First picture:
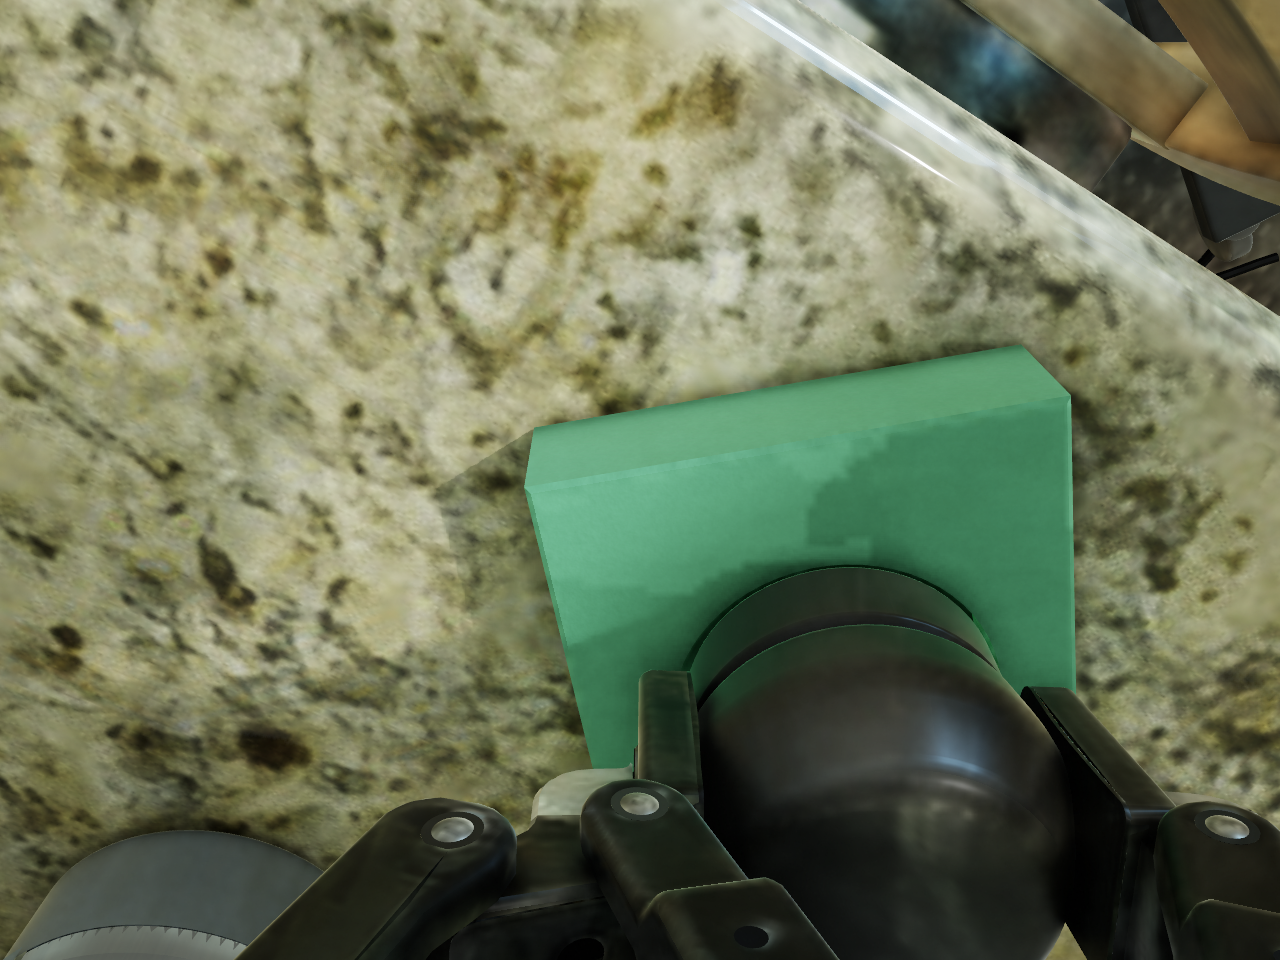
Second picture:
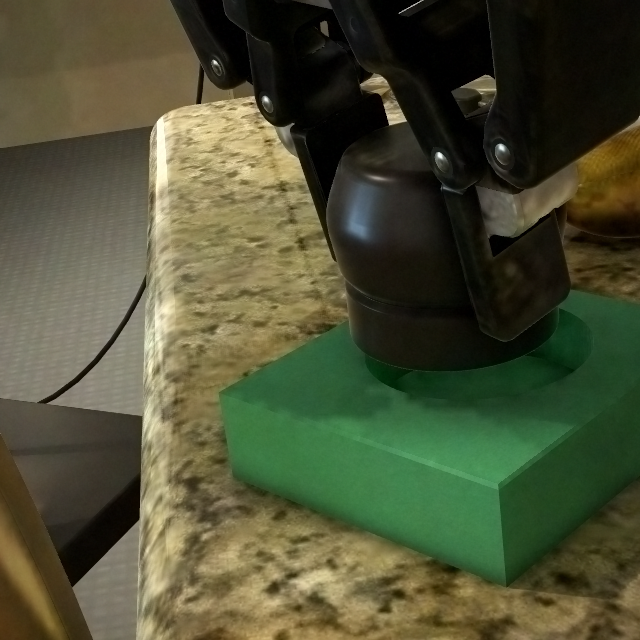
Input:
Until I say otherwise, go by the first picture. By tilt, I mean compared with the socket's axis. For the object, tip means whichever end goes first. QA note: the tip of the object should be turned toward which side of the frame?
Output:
Left
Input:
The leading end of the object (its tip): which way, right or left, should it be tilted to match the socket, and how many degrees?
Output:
Left, 2°
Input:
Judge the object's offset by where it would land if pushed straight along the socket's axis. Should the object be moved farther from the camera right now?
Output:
Yes
